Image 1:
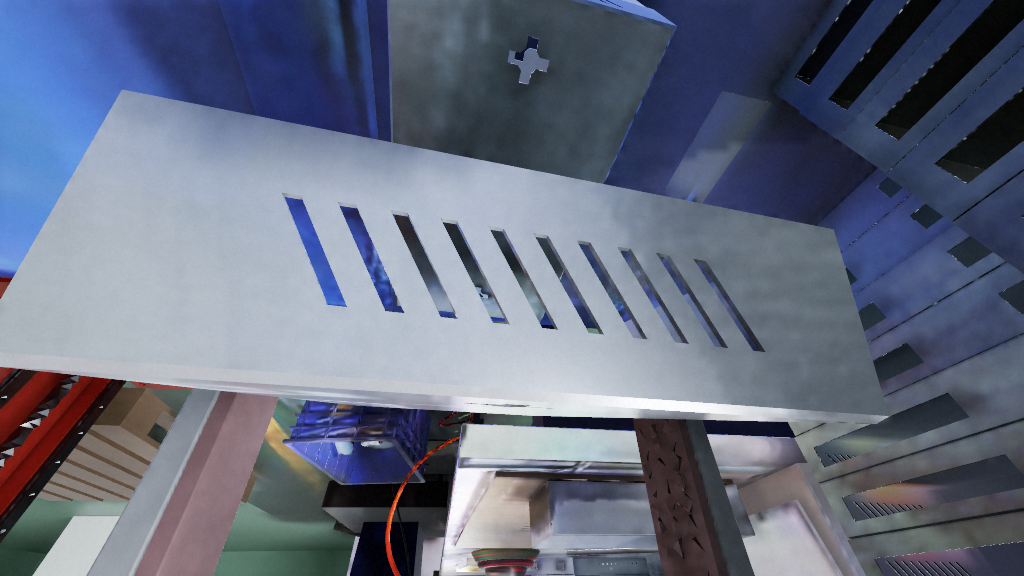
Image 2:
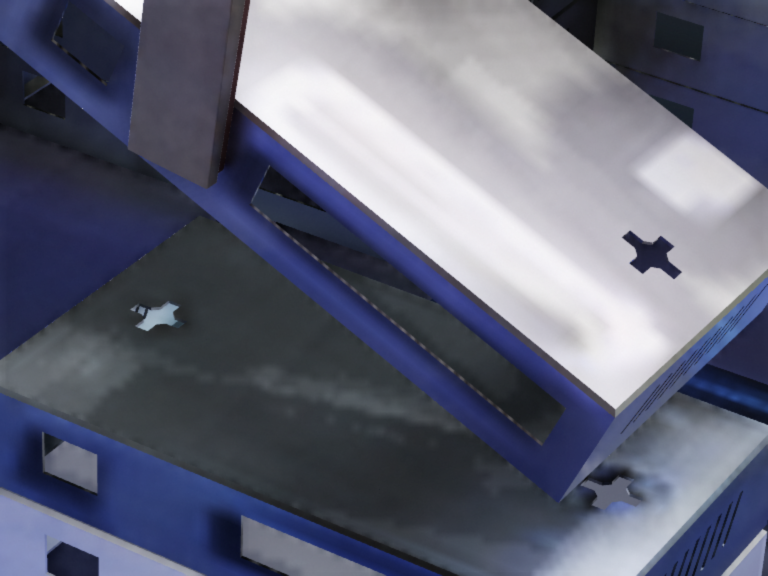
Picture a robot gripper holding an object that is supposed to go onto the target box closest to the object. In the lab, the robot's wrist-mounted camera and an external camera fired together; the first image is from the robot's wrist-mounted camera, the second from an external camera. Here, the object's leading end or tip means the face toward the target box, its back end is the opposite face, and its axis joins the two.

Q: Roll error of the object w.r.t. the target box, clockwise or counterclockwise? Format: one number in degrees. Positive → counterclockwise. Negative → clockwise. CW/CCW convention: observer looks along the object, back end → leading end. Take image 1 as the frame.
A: -1

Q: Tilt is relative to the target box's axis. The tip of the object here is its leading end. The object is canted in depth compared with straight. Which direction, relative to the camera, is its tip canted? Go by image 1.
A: Toward the camera

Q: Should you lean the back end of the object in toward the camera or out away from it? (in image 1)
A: toward

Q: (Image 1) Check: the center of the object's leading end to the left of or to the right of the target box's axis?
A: left

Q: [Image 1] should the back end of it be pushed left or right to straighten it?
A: right

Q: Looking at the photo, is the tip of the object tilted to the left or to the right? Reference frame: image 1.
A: To the right.
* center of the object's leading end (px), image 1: (471, 322)
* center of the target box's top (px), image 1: (493, 209)
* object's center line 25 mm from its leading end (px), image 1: (464, 399)
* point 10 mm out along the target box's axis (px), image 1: (493, 222)
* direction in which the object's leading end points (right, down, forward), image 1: [0.05, -0.94, 0.34]
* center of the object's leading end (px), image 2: (374, 166)
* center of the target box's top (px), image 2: (374, 402)
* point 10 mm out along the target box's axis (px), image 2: (376, 366)
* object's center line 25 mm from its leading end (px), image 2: (418, 85)
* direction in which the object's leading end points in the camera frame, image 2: [-0.37, 0.66, 0.65]
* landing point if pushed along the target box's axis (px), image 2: (363, 416)
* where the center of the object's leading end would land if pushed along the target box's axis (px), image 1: (479, 208)

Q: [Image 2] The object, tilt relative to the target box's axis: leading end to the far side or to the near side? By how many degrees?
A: far side, 11°

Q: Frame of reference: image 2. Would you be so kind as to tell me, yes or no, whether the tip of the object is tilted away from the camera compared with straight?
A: Yes
